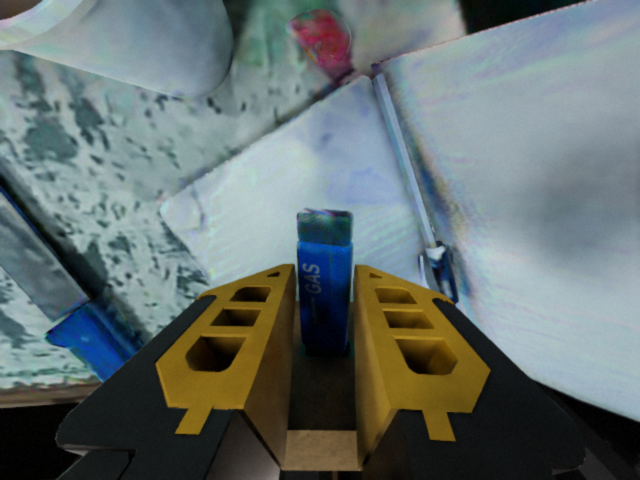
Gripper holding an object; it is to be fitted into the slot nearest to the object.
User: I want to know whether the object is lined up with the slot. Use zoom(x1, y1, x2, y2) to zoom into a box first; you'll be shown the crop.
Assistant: zoom(190, 180, 430, 420)
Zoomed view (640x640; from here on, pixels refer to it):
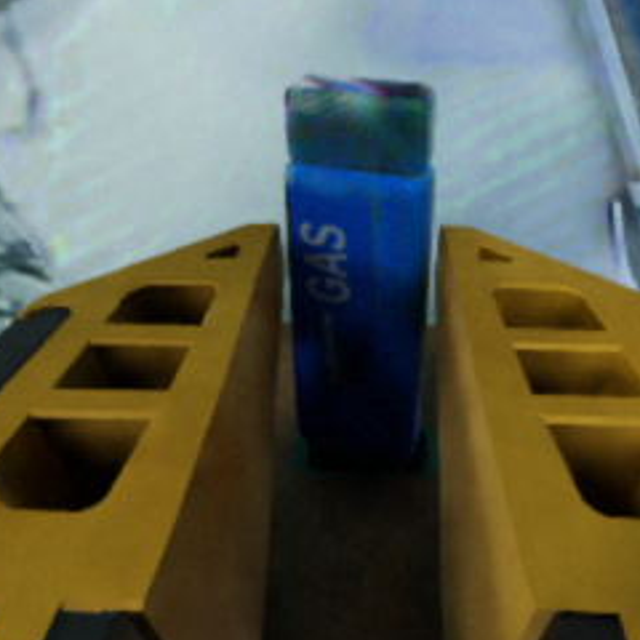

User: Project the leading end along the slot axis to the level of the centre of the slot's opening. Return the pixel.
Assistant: (357, 445)

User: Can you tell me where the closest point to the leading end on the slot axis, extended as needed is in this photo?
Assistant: (366, 439)

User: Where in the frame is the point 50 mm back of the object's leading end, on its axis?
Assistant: (359, 193)

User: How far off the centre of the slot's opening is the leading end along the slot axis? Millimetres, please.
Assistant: 1.9 mm

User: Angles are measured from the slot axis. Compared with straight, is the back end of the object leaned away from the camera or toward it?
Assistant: Toward the camera

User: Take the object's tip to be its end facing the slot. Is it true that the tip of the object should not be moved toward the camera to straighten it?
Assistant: No

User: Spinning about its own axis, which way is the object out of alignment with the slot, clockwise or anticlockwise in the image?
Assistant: It's out clockwise.

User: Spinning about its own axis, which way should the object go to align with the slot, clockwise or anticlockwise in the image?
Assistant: It should go anticlockwise.

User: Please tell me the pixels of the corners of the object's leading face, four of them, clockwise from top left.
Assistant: (313, 404), (418, 431), (408, 474), (295, 444)

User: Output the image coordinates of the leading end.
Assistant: (357, 437)

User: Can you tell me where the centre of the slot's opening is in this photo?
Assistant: (366, 447)

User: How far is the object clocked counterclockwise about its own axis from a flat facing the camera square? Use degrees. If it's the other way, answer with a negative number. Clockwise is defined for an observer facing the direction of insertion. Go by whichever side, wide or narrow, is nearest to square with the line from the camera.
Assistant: -16

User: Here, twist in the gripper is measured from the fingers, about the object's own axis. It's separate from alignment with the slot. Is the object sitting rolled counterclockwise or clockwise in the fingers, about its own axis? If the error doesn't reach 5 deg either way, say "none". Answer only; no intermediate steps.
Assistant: Clockwise

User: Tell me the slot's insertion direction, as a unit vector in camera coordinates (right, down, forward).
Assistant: [-0.02, 0.95, 0.33]

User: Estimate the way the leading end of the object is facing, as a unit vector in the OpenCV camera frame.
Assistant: [0.00, 0.91, 0.41]

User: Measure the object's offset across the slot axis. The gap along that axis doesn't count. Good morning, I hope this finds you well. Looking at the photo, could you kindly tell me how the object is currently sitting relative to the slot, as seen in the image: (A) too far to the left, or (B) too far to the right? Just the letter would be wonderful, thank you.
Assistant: A

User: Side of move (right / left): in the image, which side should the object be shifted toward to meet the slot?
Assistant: Right
